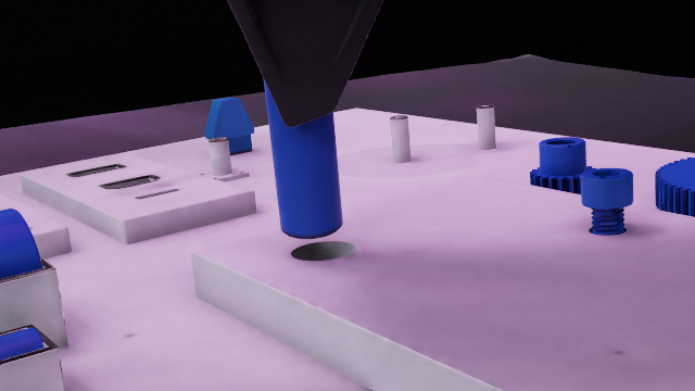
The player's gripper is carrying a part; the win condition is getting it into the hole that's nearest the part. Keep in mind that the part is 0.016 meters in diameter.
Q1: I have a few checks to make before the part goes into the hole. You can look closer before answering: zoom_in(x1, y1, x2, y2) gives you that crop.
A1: zoom_in(200, 50, 460, 310)
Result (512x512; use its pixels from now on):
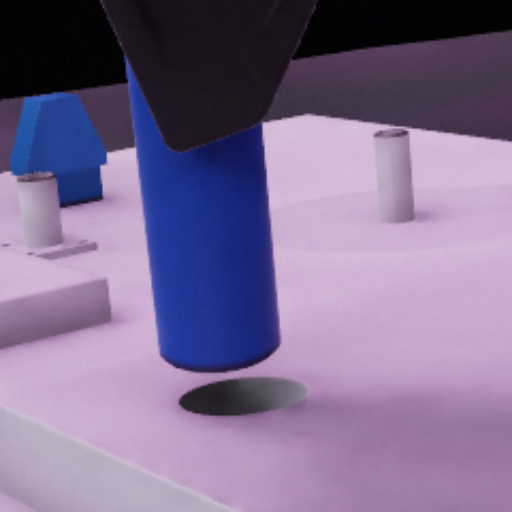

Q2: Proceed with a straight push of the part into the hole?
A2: No. Tilt the part's tail end 10 deg away from the camera, pivoting on its leading end. Shift the part 2.5 mm right and 2.9 mm away from the camera. Then slide it straight in.

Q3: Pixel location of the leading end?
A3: [220, 347]

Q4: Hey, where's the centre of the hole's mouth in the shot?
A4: [243, 394]

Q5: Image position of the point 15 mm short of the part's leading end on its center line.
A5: [209, 240]

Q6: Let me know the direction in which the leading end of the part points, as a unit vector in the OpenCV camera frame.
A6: [0.08, 0.91, 0.40]

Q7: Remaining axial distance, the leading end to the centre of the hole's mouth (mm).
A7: 7.4 mm

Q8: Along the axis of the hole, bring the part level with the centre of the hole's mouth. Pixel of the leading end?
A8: [225, 402]

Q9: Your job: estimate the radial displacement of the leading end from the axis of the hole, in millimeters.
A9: 3.8
